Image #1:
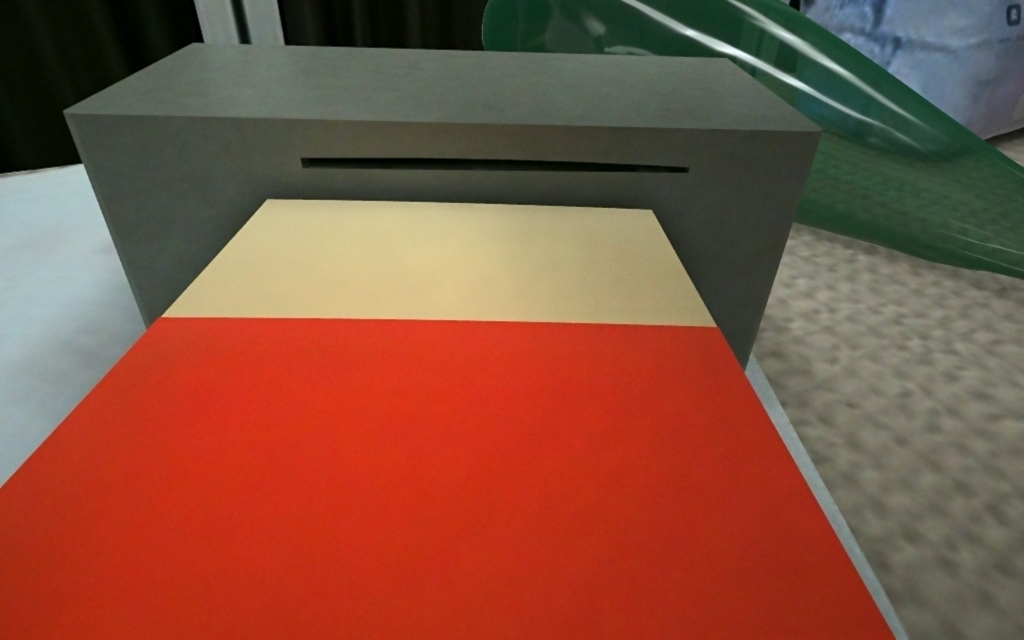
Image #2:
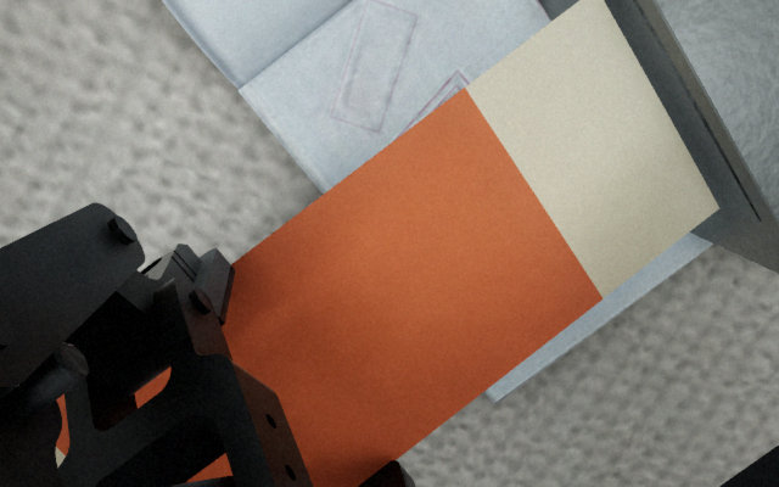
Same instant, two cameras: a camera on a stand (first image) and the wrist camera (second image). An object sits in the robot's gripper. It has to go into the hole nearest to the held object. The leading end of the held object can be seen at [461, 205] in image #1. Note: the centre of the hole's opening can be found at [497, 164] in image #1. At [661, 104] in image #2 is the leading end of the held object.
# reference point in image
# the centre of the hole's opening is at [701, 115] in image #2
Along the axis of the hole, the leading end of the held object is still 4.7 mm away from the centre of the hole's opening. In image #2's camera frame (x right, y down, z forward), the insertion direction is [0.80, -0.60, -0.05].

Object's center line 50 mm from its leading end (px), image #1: [432, 371]
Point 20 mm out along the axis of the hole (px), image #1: [497, 213]
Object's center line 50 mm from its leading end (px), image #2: [505, 224]
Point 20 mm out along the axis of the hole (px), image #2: [635, 164]
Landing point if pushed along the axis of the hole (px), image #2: [676, 92]
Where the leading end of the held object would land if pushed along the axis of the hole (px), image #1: [462, 194]

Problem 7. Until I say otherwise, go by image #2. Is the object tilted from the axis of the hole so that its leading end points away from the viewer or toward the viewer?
Away

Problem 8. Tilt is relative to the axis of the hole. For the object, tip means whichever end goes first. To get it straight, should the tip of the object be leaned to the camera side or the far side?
Lean it 4° to the camera side.

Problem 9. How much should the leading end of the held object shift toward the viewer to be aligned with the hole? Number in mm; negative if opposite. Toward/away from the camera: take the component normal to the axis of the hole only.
2.8

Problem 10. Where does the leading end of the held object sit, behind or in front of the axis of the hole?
Behind

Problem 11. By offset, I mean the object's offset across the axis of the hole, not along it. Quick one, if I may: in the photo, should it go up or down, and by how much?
Down, 8.0 mm

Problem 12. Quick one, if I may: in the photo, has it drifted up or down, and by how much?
Up, 8.0 mm

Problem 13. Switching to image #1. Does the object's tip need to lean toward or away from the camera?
It needs to lean toward the camera.

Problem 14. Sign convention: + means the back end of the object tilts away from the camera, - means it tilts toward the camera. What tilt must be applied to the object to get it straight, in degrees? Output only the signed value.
+4

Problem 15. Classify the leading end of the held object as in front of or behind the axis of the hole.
Behind

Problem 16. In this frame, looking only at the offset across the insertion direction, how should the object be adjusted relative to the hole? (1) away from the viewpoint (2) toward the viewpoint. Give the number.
2
